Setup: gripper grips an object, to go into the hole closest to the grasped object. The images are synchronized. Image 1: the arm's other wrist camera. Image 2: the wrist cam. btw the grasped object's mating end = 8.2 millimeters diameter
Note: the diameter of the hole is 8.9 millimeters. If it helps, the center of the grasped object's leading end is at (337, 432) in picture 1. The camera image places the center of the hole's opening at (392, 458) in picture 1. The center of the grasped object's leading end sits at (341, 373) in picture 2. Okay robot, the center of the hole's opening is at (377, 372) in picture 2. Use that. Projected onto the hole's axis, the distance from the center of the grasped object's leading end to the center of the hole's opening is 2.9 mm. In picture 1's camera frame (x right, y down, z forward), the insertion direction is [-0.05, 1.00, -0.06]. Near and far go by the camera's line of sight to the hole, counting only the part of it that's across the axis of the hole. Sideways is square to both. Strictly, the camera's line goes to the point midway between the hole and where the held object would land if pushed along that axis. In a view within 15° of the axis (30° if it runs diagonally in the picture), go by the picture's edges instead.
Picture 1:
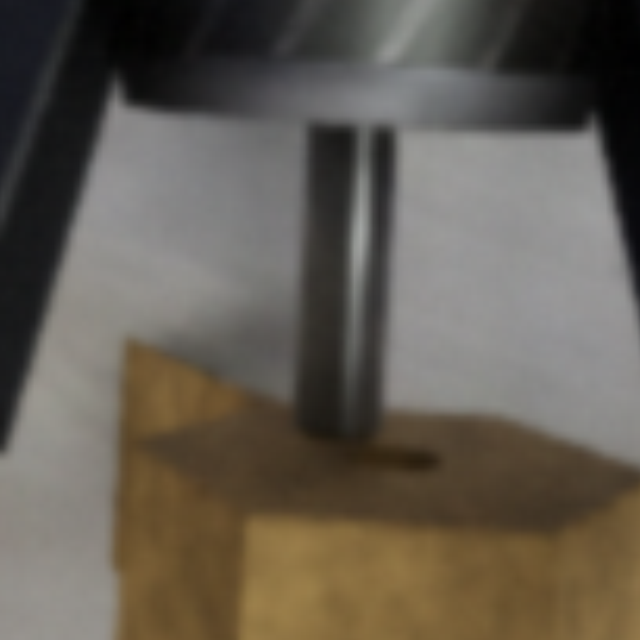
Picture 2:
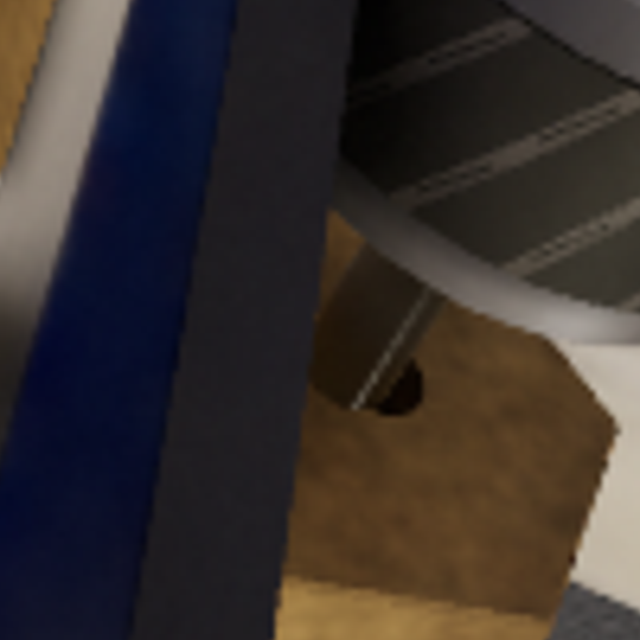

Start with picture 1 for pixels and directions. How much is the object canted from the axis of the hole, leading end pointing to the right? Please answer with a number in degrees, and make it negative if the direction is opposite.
0
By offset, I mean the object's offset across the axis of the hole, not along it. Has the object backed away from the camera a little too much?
No
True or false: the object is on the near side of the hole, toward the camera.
True
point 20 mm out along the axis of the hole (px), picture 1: (402, 241)
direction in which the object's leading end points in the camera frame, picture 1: [-0.05, 1.00, -0.06]
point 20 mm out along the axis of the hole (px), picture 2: (482, 208)
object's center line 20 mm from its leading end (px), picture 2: (449, 201)
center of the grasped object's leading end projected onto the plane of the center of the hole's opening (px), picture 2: (326, 396)
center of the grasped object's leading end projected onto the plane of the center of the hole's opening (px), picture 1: (335, 464)
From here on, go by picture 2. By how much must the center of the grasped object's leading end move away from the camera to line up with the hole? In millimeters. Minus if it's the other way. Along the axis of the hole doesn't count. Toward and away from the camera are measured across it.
5.9
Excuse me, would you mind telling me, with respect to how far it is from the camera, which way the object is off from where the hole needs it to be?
Too near the camera
